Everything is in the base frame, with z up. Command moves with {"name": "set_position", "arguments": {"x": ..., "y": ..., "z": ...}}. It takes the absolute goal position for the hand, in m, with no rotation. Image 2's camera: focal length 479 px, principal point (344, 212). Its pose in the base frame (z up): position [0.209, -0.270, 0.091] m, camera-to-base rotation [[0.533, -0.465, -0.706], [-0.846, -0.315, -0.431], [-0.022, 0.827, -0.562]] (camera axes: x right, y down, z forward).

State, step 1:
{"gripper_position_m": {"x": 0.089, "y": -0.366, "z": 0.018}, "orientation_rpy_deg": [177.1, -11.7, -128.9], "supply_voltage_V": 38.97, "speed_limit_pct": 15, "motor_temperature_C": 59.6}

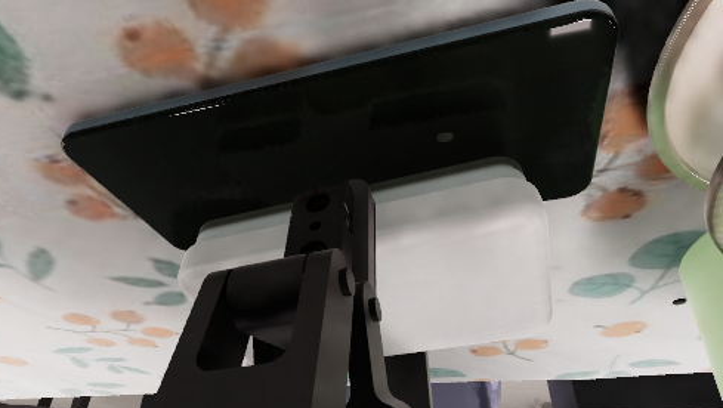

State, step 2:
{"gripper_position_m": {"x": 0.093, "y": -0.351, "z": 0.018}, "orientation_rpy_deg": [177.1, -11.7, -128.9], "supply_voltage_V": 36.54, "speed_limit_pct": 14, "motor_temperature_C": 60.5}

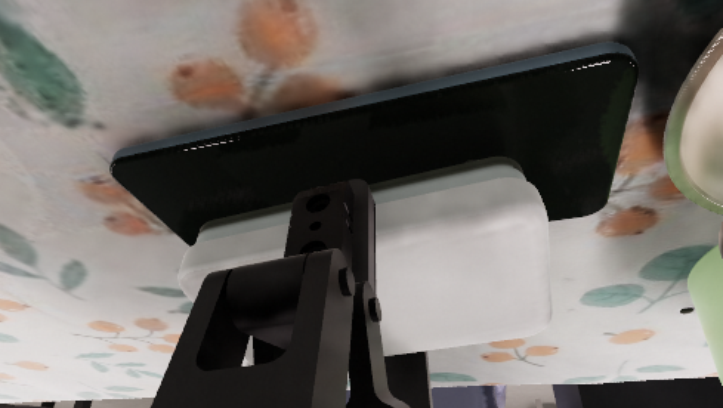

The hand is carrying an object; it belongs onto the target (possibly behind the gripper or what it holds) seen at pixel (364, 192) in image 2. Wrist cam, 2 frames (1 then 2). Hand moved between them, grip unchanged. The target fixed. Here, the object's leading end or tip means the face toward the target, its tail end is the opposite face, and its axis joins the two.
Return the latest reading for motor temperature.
60.5 C
